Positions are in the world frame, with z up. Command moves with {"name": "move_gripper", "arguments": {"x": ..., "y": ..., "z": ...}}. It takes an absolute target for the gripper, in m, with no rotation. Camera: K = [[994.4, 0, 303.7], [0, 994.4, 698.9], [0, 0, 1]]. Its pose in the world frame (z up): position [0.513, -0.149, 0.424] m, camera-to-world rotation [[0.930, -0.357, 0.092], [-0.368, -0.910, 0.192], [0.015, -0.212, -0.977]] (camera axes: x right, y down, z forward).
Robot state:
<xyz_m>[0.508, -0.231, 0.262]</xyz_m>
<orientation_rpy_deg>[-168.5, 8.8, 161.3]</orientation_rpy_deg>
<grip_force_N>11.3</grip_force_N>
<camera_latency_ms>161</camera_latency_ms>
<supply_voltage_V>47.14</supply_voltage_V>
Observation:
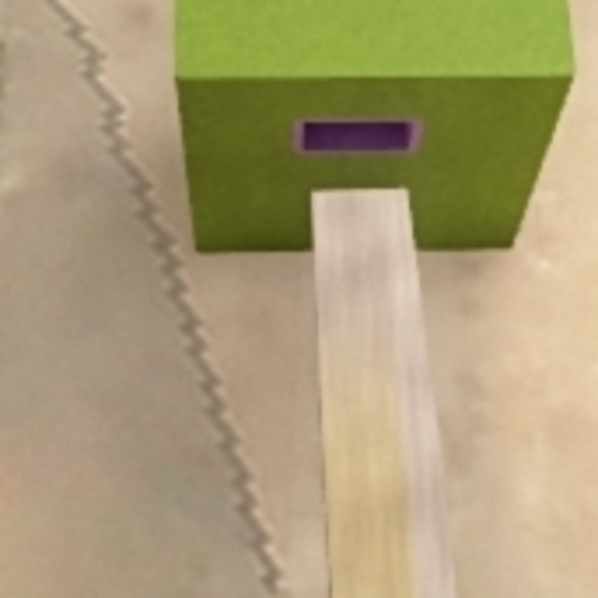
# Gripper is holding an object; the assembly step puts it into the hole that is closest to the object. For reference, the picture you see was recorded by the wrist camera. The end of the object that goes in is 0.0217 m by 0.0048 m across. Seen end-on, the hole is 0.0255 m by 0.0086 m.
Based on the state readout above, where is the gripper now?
[0.508, -0.231, 0.262]
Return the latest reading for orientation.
[-168.5, 8.8, 161.3]
